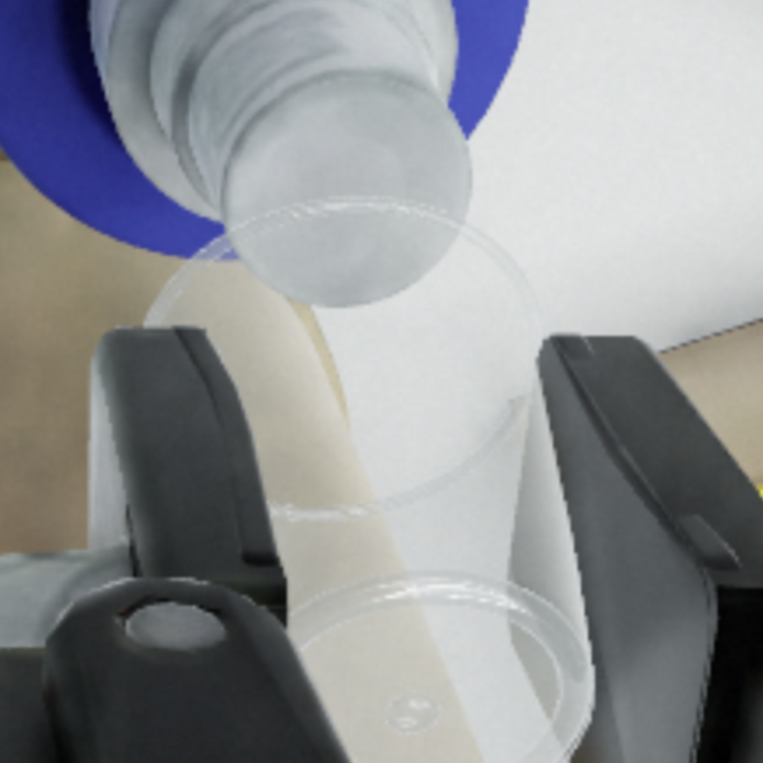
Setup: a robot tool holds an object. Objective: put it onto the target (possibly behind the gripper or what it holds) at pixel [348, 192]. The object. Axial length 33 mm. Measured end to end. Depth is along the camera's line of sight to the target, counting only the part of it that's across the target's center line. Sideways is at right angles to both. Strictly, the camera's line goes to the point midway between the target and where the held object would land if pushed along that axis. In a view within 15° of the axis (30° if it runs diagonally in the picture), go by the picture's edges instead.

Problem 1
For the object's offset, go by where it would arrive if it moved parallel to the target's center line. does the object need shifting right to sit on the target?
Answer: yes
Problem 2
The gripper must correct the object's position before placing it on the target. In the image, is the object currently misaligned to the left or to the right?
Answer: To the left
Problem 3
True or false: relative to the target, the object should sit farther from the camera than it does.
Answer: False
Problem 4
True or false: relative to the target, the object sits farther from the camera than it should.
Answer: True
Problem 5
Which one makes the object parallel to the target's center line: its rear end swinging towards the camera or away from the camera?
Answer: towards
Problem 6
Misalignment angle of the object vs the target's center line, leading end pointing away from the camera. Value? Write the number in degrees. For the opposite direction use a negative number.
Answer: -13
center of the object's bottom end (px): (337, 362)
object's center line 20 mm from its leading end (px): (380, 562)
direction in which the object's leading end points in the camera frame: [0.00, -0.63, 0.78]
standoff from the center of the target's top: 7.9 mm
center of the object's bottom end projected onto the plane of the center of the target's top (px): (318, 317)
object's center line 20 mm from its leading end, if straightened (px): (392, 493)
